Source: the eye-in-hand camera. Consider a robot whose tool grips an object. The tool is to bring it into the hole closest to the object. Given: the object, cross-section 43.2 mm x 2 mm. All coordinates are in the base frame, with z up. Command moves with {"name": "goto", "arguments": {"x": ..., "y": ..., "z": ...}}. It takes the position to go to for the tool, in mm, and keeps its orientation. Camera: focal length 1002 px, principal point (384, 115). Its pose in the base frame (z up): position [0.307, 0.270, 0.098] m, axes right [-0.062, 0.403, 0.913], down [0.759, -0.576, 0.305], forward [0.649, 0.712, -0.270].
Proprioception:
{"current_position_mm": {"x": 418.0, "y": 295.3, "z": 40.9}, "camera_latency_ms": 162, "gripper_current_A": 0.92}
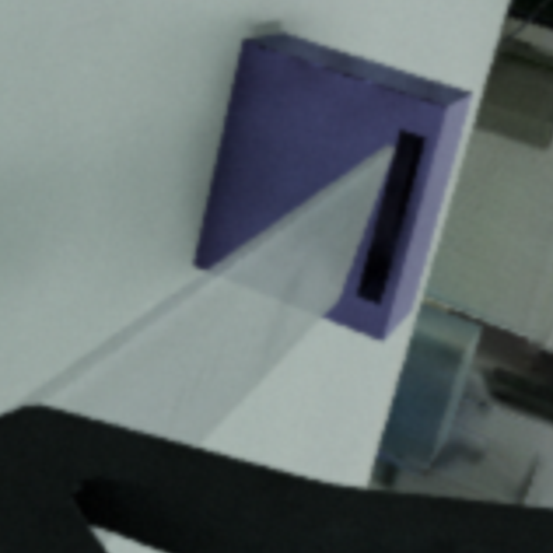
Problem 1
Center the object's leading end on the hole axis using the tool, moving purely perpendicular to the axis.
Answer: {"name": "goto", "arguments": {"x": 420.0, "y": 294.2, "z": 43.1}}

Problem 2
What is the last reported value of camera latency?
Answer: 162 ms
